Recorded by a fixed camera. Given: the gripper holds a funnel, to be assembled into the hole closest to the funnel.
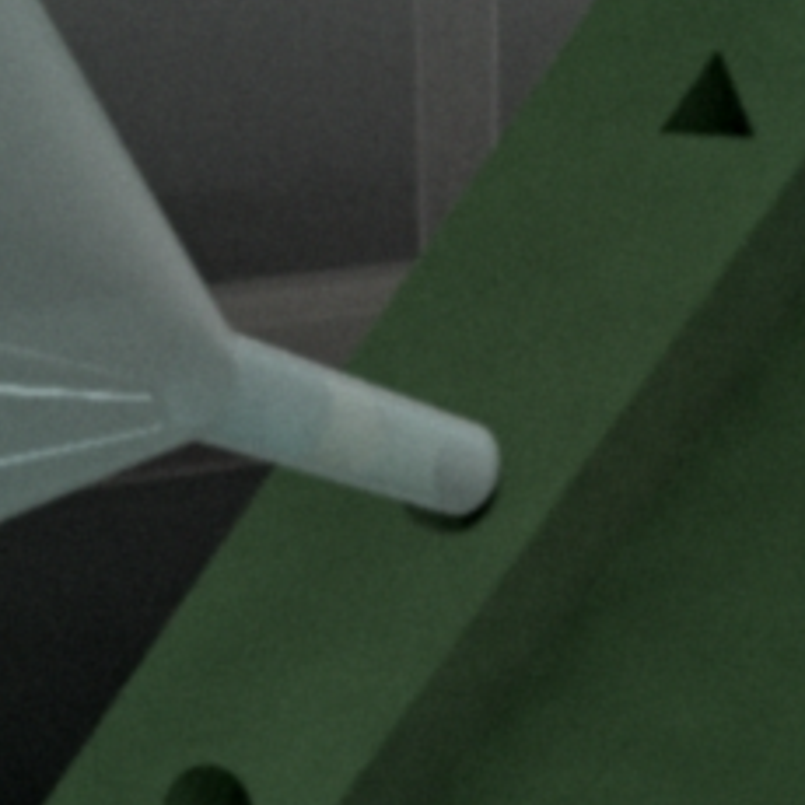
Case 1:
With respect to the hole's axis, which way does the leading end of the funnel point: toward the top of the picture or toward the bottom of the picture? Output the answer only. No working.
down

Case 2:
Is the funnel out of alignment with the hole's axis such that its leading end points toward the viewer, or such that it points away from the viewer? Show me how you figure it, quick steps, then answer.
Leading end at (461, 469)
50 mm back along its center line: (123, 355)
If it were straight, that would be at (218, 419)
The difference has a component of 116.5 px away from the viewer
At about 9.21 px/mm, that's 116.5 / 9.21 = 12.6 mm
Its tail end leans asin(12.6 / 50) = 15° that way, so its leading end points toward the viewer
So: toward

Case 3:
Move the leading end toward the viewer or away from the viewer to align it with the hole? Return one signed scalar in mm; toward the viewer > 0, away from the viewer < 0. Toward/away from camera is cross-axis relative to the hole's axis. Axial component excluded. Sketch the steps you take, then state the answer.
Leading end at (461, 469), hole at (447, 478)
Gap along the axis ≈ 3.2 mm
Pushed straight in, it lands at (474, 471)
Its miss has a component of 25.3 px toward the viewer
Scale that way ≈ 8.19 px/mm
Offset = 25.3 / 8.19 = 3.1 mm
So: -3.1

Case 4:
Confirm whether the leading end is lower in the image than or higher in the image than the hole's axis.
higher
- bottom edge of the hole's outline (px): (436, 534)
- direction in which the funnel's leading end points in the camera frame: [0.66, 0.19, 0.73]
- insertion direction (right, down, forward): [0.47, 0.06, 0.88]
